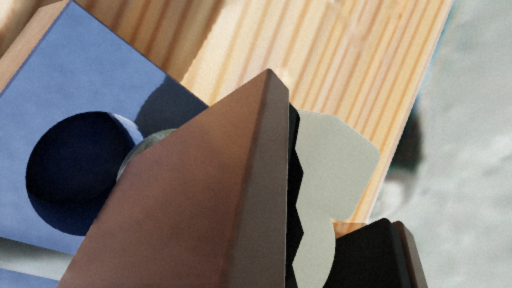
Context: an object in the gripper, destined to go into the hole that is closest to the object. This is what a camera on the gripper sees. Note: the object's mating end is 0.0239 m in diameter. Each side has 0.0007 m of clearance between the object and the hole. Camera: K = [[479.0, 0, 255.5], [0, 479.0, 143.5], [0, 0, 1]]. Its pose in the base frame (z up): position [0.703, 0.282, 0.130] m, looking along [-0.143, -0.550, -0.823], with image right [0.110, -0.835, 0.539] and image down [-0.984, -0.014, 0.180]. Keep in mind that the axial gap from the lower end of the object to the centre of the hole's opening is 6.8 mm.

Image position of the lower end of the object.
(174, 186)
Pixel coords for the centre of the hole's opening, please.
(95, 174)
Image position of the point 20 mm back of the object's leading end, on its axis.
(216, 215)
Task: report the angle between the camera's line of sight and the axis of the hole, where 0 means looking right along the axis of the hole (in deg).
20
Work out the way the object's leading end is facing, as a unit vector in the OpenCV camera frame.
[-0.50, -0.16, 0.85]
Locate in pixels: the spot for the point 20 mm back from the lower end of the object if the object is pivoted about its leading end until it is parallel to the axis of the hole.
(222, 216)
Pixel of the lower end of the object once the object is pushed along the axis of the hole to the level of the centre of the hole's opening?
(162, 178)
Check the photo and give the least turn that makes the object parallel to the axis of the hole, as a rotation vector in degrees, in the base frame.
[3, -1, 0]
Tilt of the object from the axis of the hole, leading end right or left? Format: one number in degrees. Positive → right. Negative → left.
3
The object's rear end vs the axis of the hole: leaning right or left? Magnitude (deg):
3° left
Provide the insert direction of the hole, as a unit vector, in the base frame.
[0.00, 0.00, -1.00]
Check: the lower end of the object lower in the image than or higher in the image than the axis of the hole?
Lower
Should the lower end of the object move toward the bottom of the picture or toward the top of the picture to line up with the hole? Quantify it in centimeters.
0.30 cm up
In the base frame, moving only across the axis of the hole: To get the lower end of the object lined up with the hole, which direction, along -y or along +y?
+y
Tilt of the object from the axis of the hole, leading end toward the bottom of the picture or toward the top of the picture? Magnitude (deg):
1° down
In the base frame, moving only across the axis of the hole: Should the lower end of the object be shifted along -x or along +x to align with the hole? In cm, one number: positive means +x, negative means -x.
0.12
